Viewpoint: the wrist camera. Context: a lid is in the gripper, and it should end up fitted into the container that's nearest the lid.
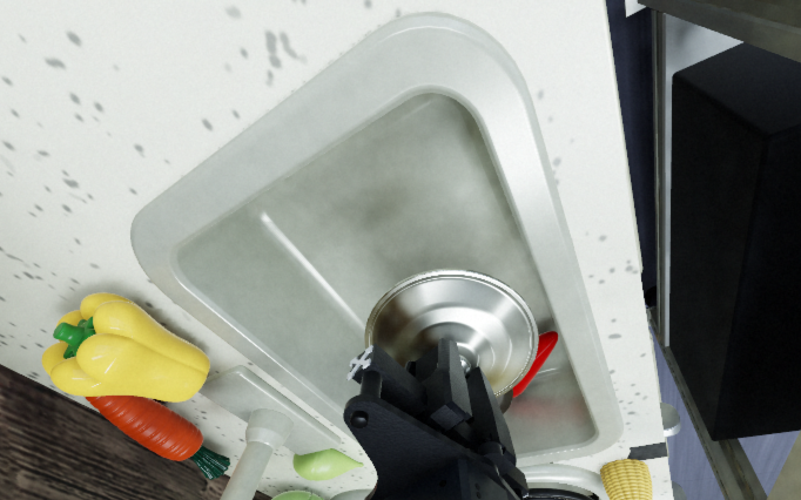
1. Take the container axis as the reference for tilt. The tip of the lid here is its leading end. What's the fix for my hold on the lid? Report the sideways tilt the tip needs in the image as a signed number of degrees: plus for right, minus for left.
3.1°
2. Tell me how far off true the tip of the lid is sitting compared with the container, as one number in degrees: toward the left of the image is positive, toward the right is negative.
3.1°
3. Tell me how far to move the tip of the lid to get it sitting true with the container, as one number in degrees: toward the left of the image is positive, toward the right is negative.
-3.1°
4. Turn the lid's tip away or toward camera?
toward
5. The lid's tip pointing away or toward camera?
away
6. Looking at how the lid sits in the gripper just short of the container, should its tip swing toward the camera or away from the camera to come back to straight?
Its tip should swing 7.1° toward the camera.
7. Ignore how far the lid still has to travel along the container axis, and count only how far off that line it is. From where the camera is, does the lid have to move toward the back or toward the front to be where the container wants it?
back
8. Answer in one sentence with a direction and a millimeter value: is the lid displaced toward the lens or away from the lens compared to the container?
It is displaced 29.7 mm toward the lens.
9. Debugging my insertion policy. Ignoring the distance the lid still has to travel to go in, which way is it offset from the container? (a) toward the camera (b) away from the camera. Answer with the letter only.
a
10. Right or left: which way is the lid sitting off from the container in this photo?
right
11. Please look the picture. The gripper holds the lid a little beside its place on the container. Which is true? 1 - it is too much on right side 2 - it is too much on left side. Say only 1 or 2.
1
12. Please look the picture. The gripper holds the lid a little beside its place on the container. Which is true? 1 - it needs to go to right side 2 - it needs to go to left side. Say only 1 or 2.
2
